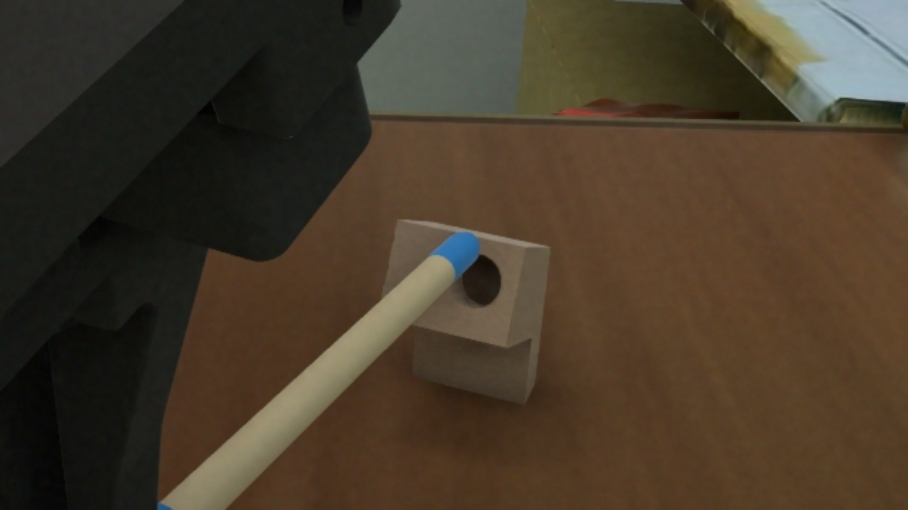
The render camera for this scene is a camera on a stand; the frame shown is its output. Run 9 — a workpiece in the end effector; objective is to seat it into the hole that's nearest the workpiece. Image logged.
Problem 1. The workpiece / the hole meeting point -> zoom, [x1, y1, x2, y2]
[350, 150, 600, 400]
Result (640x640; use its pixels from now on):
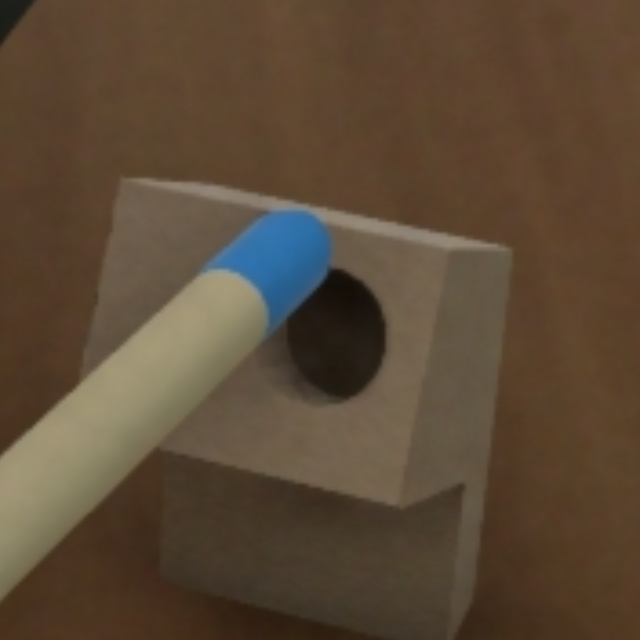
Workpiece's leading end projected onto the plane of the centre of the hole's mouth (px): [340, 239]
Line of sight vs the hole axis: 15.0 degrees
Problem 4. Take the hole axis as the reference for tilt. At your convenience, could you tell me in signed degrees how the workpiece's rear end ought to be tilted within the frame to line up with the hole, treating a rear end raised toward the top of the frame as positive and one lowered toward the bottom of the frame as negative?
+24.7°
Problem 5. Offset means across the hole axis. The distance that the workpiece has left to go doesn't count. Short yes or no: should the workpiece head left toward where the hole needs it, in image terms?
Yes
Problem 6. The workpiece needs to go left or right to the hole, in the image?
Left
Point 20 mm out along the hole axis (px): [260, 343]
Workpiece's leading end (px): [302, 239]
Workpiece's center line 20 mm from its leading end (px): [198, 338]
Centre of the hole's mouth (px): [318, 335]
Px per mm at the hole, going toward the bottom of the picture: 10.5
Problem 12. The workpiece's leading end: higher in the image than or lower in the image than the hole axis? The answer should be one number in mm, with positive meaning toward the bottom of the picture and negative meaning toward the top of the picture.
-9.2
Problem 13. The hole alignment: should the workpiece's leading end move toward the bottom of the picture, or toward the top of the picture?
Down
